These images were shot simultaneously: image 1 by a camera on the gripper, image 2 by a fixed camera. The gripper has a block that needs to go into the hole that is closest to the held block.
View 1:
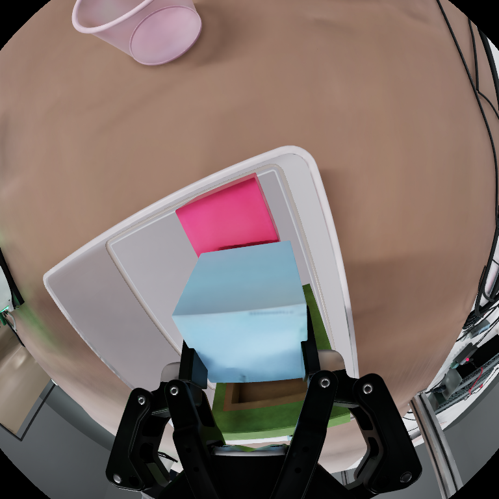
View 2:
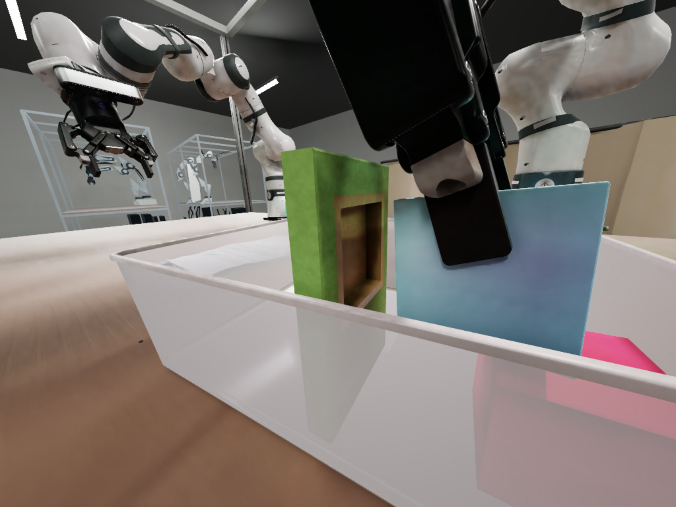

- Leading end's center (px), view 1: [258, 344]
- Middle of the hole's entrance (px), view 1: [270, 366]
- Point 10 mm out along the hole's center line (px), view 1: [266, 359]
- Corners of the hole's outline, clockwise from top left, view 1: [237, 345], [302, 330], [313, 390], [231, 403]
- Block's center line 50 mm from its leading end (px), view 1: [244, 288]
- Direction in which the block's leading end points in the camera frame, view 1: [0.18, 0.88, 0.44]
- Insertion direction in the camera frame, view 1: [0.35, 0.87, 0.36]
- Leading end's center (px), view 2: [418, 253]
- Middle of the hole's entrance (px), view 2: [365, 253]
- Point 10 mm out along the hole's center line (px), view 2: [380, 255]
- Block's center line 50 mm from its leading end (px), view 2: [538, 262]
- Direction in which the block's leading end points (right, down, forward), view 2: [-0.77, -0.08, 0.63]
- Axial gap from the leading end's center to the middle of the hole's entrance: 32.5 mm
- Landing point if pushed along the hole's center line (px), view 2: [364, 248]
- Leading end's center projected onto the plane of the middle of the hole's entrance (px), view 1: [272, 369]
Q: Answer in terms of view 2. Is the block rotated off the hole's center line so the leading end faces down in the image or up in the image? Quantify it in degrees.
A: Down, 1.0 degrees
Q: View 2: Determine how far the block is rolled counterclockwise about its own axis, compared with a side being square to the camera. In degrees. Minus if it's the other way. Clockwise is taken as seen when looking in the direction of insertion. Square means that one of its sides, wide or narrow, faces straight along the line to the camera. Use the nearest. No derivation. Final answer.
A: +13.9
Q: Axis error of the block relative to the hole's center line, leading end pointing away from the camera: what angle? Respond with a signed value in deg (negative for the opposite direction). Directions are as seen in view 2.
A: +10.5
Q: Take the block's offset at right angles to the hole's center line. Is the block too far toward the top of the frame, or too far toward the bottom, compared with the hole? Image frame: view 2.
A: Too far toward the top
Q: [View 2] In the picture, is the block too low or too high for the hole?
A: It's too high in the picture.
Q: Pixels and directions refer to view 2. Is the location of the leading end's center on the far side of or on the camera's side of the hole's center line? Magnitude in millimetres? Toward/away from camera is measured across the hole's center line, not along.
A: Camera's side, 2.5 mm
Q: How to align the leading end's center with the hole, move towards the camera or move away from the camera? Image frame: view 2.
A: Away
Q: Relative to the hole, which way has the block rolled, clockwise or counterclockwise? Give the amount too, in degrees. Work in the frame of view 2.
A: Clockwise, 1.3 degrees
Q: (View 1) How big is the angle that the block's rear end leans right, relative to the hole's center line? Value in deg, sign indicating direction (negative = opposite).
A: +7.8
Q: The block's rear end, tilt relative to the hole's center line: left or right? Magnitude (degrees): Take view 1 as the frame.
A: Right, 7.8 degrees
